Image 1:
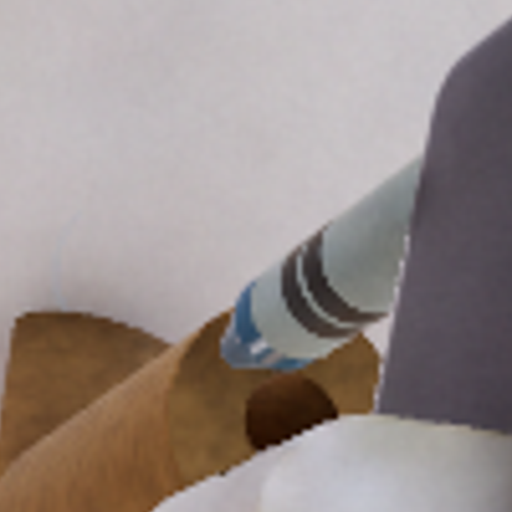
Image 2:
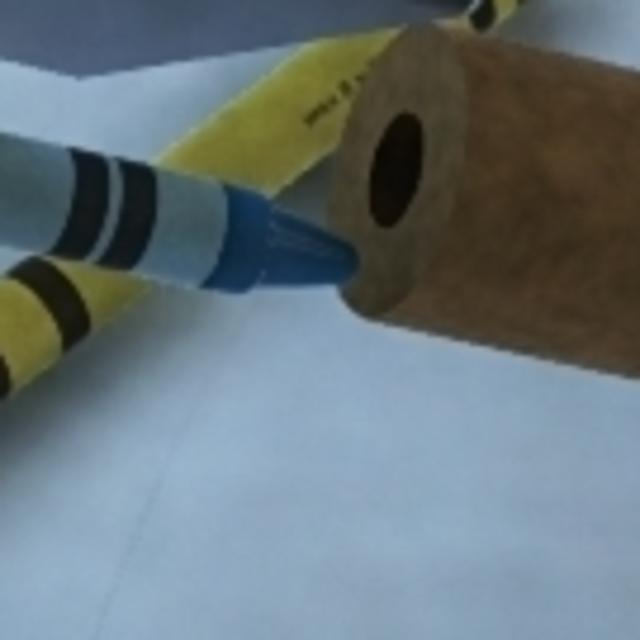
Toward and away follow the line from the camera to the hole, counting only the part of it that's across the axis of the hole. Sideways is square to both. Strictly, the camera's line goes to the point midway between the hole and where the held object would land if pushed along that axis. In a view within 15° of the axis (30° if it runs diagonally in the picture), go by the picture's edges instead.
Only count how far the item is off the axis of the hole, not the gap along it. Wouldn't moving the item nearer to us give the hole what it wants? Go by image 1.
No
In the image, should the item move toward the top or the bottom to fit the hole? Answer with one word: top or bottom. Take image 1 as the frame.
bottom
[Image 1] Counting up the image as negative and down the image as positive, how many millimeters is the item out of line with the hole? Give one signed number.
-7.6 mm
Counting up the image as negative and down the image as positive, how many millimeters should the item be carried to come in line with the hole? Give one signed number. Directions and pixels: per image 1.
+7.6 mm
